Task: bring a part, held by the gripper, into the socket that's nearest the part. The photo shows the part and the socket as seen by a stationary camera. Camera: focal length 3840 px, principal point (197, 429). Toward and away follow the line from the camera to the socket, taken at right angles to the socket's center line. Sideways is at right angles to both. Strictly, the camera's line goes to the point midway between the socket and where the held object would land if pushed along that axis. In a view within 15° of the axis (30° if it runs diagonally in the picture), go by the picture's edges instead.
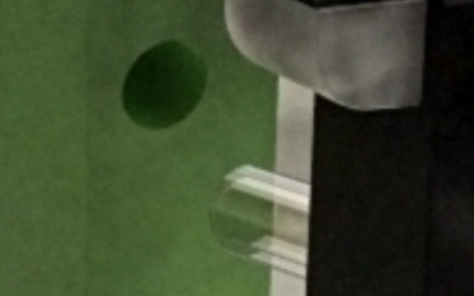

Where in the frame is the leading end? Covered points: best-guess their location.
(247, 210)
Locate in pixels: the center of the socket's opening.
(164, 85)
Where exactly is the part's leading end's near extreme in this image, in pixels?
(215, 186)
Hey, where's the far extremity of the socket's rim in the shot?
(193, 109)
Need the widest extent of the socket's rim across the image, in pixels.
97
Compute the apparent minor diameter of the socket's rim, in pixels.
75
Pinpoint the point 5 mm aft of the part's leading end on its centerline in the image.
(271, 218)
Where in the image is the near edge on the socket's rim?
(135, 60)
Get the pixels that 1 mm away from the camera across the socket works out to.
7.2
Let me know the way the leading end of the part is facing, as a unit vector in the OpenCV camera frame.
[-0.49, -0.22, 0.84]
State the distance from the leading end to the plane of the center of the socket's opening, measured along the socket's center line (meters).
0.0152
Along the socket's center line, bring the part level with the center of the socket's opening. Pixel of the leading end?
(178, 151)
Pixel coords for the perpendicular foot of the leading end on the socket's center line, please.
(234, 143)
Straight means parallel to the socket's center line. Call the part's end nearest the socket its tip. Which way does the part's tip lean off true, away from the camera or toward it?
Away
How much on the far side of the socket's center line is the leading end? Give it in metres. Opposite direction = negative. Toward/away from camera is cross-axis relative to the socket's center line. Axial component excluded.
0.0073
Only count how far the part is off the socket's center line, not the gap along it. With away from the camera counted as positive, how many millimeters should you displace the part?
-7.3 mm
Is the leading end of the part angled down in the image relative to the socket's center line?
yes
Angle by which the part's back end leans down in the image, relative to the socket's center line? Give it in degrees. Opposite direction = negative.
-11
